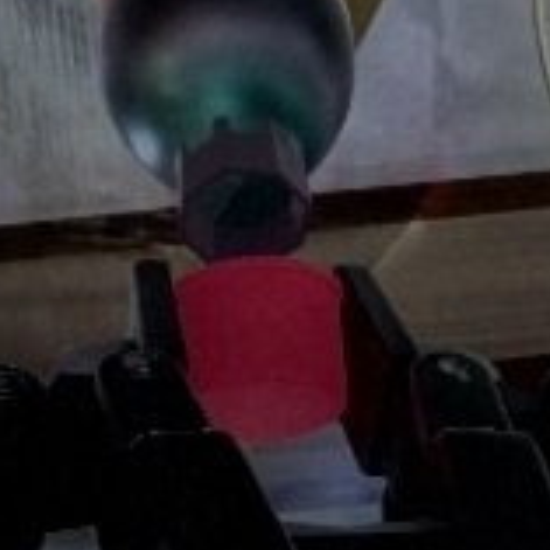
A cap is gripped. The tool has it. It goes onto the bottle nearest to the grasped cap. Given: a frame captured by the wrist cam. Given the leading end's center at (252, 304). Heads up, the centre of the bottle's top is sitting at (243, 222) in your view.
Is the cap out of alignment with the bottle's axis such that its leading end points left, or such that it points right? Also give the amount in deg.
right, 1.7 deg

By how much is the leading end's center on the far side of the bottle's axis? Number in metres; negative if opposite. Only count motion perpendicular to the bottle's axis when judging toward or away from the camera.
0.0049

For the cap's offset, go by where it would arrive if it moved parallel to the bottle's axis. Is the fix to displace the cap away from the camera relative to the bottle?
No

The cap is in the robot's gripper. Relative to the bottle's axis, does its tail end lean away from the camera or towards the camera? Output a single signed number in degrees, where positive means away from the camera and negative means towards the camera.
17.7

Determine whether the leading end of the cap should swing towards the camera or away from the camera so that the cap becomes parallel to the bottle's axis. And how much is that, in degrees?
away, 17.7 deg
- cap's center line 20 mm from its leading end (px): (259, 409)
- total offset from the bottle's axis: 0.0049 m
